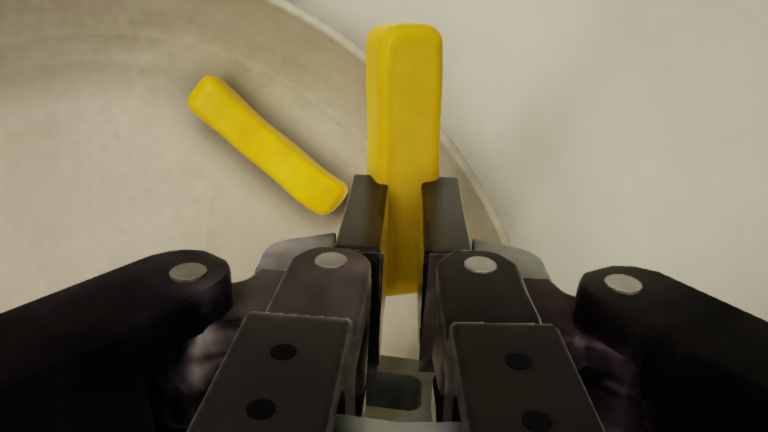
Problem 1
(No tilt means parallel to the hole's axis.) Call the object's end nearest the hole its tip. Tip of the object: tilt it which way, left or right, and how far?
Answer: 7° to the left
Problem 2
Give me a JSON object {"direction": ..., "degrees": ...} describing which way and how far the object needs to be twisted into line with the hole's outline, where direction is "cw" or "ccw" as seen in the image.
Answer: {"direction": "cw", "degrees": 21}
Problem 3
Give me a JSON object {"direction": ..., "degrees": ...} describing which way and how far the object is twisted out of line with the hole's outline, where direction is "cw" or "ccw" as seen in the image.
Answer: {"direction": "ccw", "degrees": 21}
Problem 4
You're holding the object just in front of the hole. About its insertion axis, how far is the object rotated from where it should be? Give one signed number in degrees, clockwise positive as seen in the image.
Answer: -21°
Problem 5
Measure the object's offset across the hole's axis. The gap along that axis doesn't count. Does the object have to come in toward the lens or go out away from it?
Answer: out
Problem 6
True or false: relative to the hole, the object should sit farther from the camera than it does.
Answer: True
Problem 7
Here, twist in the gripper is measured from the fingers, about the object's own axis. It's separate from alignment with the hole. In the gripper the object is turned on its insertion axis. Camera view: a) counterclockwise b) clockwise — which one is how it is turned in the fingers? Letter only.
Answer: a
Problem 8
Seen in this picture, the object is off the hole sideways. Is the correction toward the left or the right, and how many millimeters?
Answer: Toward the right, 2 mm
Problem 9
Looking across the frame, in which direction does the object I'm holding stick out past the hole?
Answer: To the left.
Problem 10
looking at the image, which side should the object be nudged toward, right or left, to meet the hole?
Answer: right
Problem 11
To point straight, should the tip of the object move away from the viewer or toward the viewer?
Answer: away
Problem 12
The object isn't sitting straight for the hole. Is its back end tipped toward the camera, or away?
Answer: Away
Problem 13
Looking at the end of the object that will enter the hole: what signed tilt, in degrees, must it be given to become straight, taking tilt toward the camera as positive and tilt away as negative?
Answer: -6°
